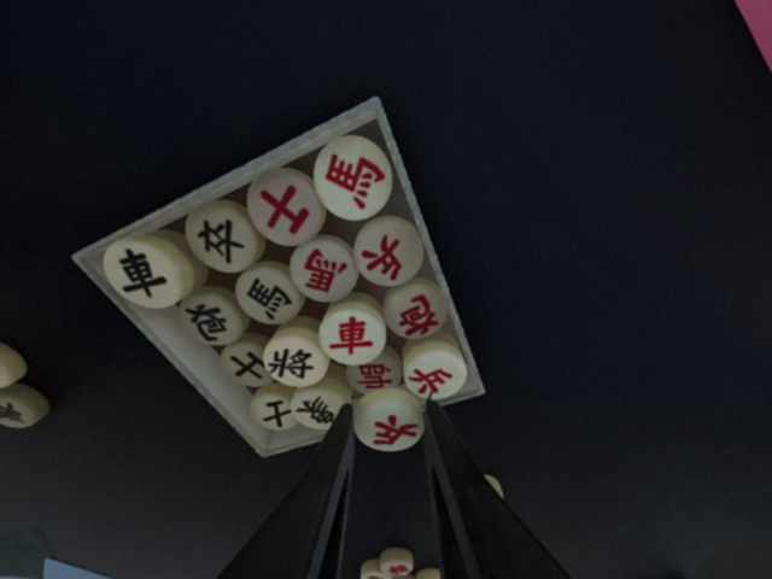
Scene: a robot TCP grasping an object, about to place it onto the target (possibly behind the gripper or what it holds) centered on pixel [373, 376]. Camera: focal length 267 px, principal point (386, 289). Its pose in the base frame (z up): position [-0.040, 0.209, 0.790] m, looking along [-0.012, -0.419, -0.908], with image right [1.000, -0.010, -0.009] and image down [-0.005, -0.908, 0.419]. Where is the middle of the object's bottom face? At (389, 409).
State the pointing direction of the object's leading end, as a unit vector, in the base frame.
[0.01, 0.00, -1.00]

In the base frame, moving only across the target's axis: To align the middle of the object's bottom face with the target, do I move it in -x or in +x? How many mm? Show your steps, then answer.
Move right ≈ -7.1 mm, along [1.00, -0.04, 0.00]
Move away from the camera ≈ -0.1 mm, along [-0.04, -1.00, 0.00]
x: -7.1 × 1.0 + -0.1 × -0.04 = -7.1 mm
Final answer: -x, 7.1 mm

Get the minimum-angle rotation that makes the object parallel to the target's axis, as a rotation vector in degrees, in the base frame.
[0, 1, 0]

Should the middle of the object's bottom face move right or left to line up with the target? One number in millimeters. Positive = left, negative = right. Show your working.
Leading end at (389, 409), target at (373, 376)
Gap along the axis ≈ 18.4 mm
Pushed straight on, it lands at (389, 376)
Its miss has a component of 15.4 px right
Scale that way ≈ 2.16 px/mm
Offset = 15.4 / 2.16 = 7.1 mm
Final answer: 7.1
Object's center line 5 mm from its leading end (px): (388, 420)
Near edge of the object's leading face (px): (390, 385)
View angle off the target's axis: 43 degrees
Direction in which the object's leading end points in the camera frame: [0.02, -0.42, 0.91]
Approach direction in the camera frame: [0.01, -0.42, 0.91]
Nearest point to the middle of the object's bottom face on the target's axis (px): (371, 409)
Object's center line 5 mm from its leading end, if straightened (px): (389, 420)
